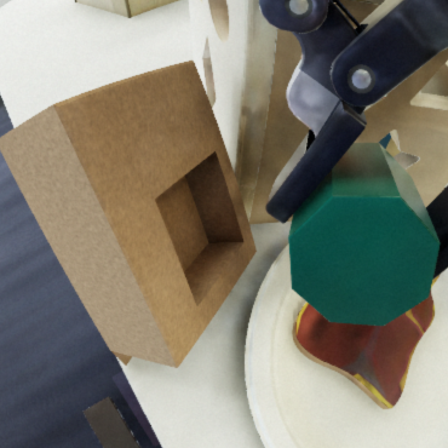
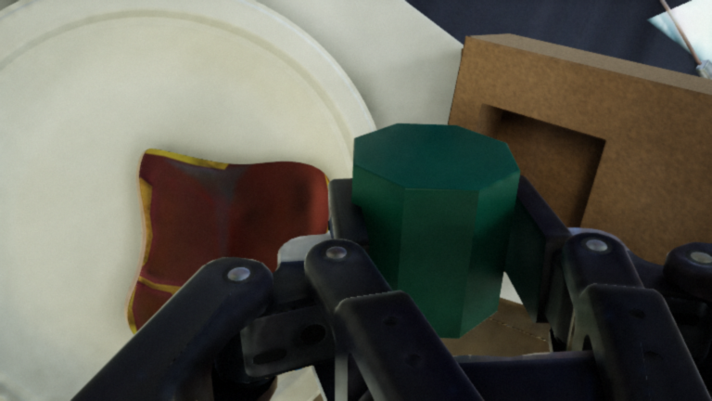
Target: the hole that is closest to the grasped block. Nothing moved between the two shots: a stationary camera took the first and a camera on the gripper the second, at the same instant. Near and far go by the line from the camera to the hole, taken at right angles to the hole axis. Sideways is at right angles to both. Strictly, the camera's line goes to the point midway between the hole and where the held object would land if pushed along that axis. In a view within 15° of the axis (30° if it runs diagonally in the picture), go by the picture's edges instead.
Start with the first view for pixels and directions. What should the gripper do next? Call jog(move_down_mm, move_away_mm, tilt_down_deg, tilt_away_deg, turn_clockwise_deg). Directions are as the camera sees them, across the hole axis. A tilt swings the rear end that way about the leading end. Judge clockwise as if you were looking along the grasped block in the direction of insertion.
jog(-1.5, 1.2, -2, -11, 1)
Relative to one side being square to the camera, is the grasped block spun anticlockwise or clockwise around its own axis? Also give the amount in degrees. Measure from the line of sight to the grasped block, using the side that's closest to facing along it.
30 degrees anticlockwise
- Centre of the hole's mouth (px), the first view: [207, 224]
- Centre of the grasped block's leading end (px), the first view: [297, 225]
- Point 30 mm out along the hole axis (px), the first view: [291, 220]
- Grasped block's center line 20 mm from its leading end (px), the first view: [363, 227]
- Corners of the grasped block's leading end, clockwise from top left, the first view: [300, 171], [304, 220], [291, 293], [287, 232]
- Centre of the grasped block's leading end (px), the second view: [472, 202]
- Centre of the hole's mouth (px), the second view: [523, 185]
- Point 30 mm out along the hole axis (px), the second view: [477, 207]
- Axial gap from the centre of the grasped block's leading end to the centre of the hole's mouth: 0.032 m
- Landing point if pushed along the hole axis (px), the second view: [522, 179]
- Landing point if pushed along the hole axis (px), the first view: [206, 228]
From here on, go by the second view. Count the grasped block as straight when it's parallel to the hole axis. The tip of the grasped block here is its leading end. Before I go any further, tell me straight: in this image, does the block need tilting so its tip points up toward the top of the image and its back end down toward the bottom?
No
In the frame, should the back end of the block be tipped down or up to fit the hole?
up
